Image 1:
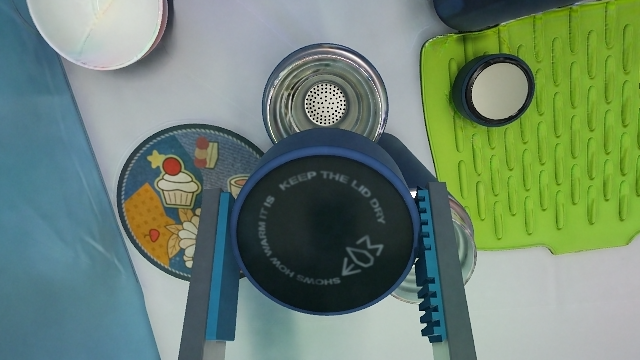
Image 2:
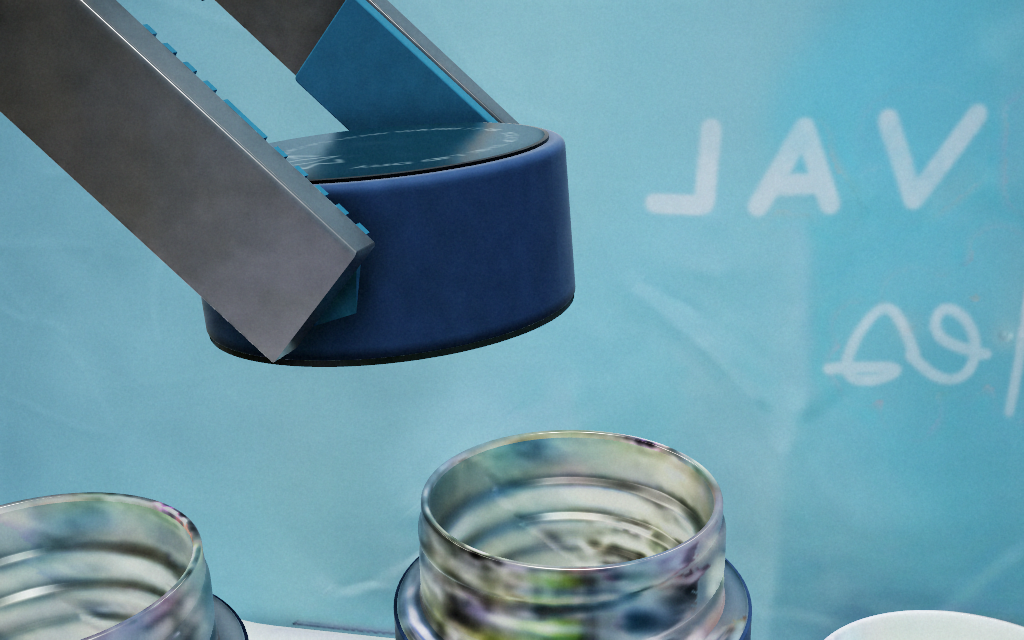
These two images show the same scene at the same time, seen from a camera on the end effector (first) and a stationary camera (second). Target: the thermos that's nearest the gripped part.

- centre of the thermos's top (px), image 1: (324,114)
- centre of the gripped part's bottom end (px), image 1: (326,205)
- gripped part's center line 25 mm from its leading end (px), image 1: (324,236)
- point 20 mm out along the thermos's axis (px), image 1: (323,120)
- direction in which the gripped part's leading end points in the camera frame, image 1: [0.04, -0.35, 0.94]
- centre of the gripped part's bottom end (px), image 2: (393,306)
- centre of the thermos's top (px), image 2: (571,490)
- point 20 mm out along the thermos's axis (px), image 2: (570,383)
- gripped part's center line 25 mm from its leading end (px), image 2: (376,163)
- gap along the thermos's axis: 30 mm
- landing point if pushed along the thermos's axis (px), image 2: (402,465)
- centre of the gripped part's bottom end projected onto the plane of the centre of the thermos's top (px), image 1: (327,183)
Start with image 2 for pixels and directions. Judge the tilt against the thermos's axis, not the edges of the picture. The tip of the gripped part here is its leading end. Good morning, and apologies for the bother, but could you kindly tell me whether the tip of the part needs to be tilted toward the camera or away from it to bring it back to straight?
Away
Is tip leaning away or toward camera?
toward
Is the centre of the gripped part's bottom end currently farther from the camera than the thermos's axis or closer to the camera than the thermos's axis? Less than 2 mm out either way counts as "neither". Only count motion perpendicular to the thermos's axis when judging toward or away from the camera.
farther
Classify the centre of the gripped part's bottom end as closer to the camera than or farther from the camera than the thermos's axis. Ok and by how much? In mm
farther, 12 mm
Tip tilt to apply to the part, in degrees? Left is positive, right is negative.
+4°
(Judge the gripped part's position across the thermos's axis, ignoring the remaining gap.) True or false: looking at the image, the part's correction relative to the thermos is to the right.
True
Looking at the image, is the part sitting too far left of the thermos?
Yes
